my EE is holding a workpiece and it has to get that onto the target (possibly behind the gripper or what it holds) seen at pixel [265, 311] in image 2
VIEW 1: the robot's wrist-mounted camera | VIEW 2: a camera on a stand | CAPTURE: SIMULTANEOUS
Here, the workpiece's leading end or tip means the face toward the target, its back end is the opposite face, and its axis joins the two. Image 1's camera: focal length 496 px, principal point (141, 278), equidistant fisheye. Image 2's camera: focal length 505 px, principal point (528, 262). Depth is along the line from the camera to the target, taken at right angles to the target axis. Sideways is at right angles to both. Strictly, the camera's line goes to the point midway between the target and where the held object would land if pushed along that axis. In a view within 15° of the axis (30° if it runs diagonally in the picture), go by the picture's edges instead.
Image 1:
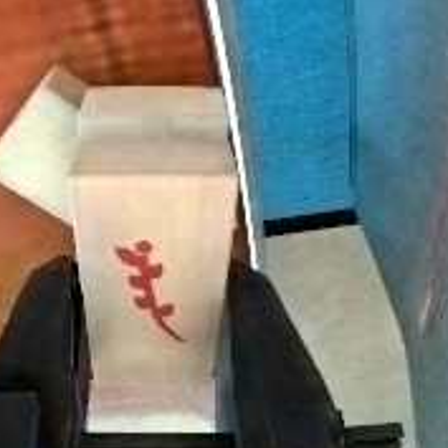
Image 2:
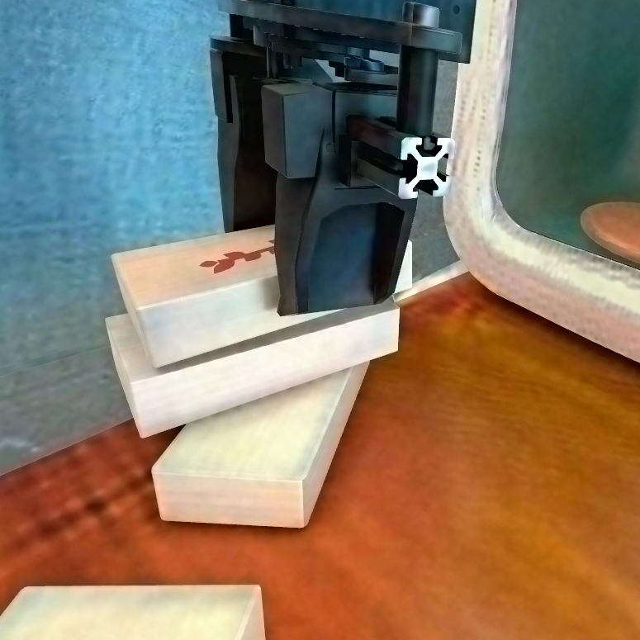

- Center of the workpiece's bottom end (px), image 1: (153, 258)
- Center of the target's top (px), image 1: (154, 236)
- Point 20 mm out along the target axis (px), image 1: (151, 303)
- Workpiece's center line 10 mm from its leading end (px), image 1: (153, 288)
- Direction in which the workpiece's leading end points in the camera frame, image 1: [0.02, -0.67, 0.74]
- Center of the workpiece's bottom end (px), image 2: (281, 297)
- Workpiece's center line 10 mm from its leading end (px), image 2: (276, 262)
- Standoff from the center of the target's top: 3 mm
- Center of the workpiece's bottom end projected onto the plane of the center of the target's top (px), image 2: (281, 308)
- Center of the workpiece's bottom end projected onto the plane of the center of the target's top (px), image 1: (153, 249)
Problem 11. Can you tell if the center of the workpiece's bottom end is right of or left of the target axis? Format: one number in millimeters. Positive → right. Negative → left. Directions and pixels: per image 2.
4
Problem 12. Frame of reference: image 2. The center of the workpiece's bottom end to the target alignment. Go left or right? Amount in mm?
Left, 4 mm
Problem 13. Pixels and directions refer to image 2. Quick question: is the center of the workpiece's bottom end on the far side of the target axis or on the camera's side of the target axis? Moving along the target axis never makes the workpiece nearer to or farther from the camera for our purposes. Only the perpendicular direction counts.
Far side
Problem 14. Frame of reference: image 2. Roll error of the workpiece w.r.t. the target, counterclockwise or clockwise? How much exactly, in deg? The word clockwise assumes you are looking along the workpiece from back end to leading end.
0°
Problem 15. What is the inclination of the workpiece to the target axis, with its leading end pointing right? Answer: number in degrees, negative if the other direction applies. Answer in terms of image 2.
4
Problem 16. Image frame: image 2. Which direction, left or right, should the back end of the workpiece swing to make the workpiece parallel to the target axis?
Right
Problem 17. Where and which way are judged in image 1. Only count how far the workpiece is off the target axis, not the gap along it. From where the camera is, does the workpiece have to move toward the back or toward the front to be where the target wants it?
front
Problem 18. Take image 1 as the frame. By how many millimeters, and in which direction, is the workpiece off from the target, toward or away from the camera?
4 mm away from the camera
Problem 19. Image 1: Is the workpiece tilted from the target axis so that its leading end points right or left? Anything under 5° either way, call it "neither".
neither
